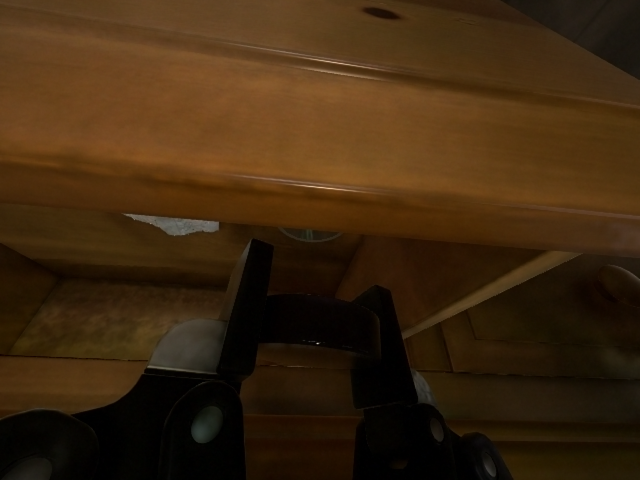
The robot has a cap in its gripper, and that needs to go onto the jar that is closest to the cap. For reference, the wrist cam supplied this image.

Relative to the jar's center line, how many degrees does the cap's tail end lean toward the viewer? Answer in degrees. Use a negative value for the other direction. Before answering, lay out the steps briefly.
If it were straight, the cap would be seen about 74° from end-on
It's seen about 74° from end-on
Its tail end leans 74 - 74 = 0°
Final answer: 0
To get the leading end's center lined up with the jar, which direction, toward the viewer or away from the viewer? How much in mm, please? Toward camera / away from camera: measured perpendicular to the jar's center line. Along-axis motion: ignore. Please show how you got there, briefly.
Leading end at (311, 318), jar at (312, 221)
Gap along the axis ≈ 51.2 mm
Pushed straight on, it lands at (316, 206)
Its miss has a component of 14.8 px toward the viewer
Scale that way ≈ 1.37 px/mm
Offset = 14.8 / 1.37 = 10.8 mm
Final answer: 10.8 mm away
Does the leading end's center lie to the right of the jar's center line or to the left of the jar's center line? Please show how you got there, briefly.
Leading end at (311, 318), jar at (312, 221)
Gap along the axis ≈ 51.2 mm
Pushed straight on, it lands at (316, 206)
Its miss has a component of 3.6 px to the right
Scale that way ≈ 2.07 px/mm
Offset = 3.6 / 2.07 = 1.7 mm
Final answer: Right
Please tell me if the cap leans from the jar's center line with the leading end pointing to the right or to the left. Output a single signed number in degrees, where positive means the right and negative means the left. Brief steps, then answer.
Leading end at (311, 318)
10 mm back along its center line: (308, 351)
If it were straight, that would be at (310, 351)
The difference has a component of 2.0 px to the left
At about 3.2 px/mm, that's 2.0 / 3.2 = 0.6 mm
Its tail end leans asin(0.6 / 10) = 3° that way, so its leading end points to the right
Final answer: +3
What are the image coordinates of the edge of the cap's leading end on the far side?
(310, 334)
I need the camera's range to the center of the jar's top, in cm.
11.6 cm
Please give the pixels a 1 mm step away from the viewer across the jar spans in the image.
1.3
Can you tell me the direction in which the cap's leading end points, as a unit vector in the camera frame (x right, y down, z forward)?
[0.08, -0.82, 0.57]
